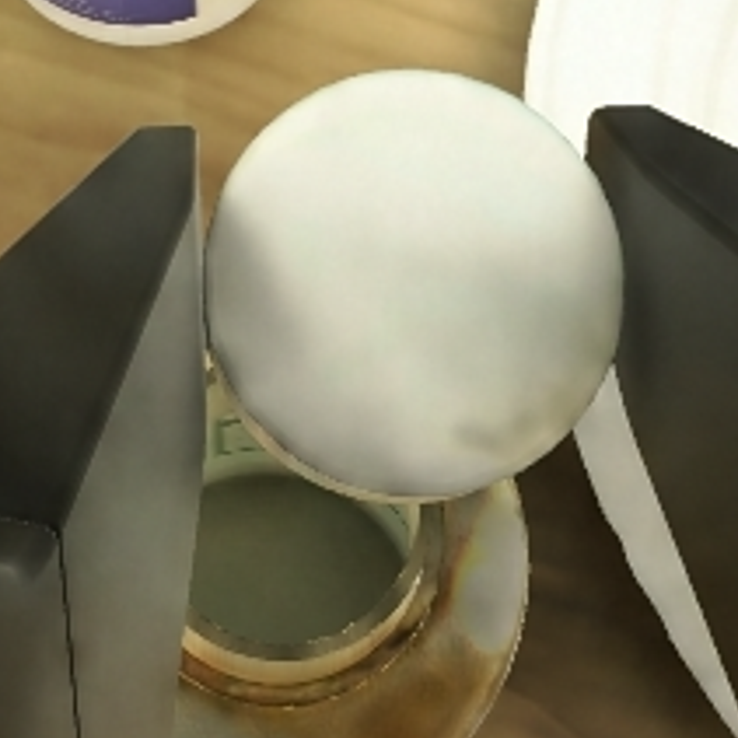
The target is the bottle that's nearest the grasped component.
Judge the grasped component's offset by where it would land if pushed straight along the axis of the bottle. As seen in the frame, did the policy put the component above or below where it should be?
Above
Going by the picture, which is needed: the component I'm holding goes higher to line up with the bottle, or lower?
lower
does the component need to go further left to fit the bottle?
yes
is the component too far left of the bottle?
no
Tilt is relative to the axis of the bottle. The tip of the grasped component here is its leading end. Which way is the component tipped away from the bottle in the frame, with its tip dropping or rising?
rising
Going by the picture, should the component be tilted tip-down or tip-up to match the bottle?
tip-down
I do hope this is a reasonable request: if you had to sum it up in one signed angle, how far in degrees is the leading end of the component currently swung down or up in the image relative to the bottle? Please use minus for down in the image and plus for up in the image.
+11°
